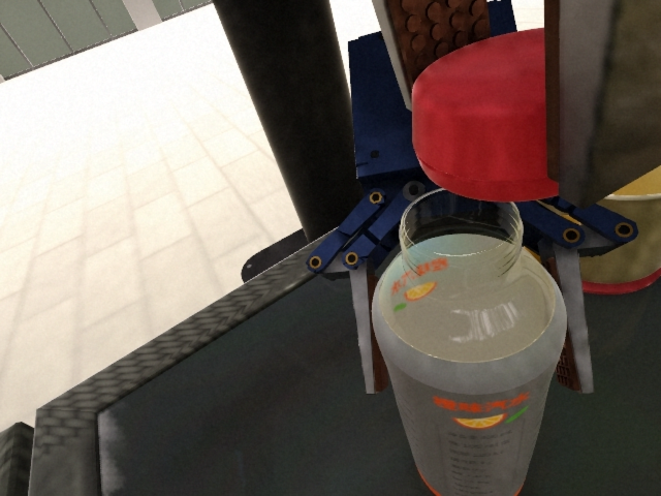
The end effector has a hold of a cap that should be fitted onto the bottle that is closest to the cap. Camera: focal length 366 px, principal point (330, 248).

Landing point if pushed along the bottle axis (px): (506, 225)
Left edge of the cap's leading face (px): (421, 159)
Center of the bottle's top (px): (457, 217)
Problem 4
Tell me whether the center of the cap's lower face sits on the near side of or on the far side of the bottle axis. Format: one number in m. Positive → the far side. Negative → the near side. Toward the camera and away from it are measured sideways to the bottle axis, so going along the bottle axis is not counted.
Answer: -0.003
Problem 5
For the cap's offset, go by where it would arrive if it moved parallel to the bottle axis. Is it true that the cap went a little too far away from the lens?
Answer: No
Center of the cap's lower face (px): (511, 150)
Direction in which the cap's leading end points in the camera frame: [0.28, 0.71, 0.64]
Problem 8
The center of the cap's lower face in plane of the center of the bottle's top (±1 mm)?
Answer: No
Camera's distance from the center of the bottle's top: 10.3 cm
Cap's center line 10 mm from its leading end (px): (513, 104)
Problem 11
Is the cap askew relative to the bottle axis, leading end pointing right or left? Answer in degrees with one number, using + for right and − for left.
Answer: 1
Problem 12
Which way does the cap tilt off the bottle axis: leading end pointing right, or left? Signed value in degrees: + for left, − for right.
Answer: -1
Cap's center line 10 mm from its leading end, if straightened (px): (515, 104)
